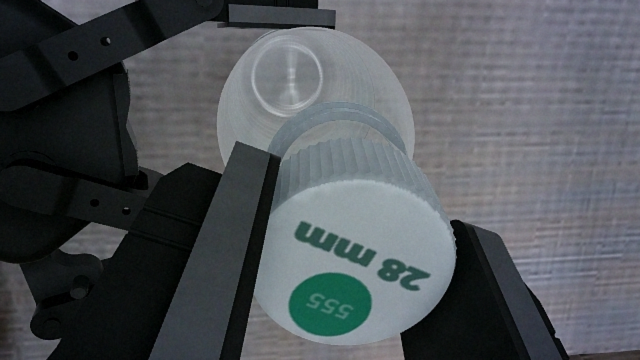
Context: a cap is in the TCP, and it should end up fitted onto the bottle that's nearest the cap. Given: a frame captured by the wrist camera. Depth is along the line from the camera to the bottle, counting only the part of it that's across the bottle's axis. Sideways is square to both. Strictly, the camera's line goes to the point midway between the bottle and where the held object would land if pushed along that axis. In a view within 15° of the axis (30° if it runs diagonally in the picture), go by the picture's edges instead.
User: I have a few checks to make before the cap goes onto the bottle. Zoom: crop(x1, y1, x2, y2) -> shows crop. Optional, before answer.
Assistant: crop(230, 100, 490, 360)
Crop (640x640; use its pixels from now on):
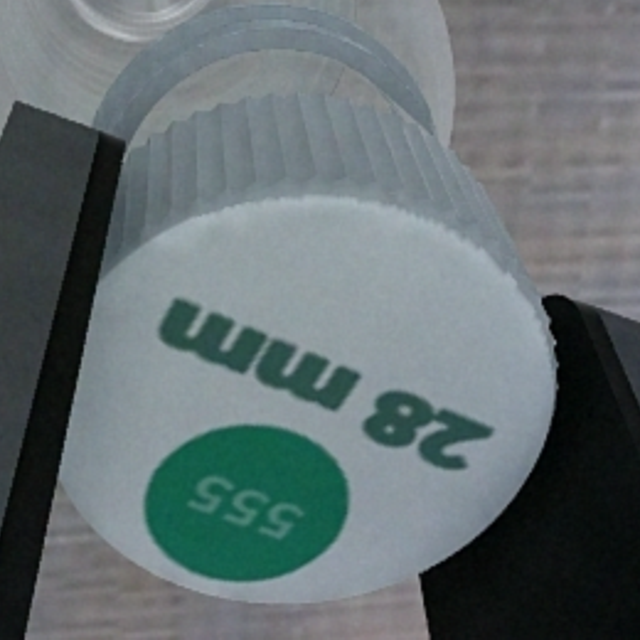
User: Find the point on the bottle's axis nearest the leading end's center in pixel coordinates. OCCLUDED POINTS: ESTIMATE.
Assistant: (313, 285)
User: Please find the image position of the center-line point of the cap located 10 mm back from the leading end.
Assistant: (299, 389)
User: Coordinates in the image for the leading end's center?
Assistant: (283, 301)
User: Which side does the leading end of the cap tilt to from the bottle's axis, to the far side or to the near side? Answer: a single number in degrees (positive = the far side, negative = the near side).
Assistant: -5.3
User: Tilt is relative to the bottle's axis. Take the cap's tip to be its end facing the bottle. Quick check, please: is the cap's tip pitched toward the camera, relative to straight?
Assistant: Yes
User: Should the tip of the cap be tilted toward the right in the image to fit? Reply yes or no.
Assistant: no
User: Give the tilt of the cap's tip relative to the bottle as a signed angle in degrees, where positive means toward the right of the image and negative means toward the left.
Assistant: +7.7°
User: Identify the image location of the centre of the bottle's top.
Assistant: (298, 257)
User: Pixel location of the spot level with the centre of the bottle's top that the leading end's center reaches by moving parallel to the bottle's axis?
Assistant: (270, 272)
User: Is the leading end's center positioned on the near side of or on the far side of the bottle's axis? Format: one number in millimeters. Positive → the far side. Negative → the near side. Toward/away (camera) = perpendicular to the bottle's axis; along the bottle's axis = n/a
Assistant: 0.1
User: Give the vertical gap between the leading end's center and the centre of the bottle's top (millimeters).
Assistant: 5.2
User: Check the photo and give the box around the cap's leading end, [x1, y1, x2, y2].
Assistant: [57, 89, 506, 476]
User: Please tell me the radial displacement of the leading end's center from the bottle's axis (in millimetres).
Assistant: 2.3
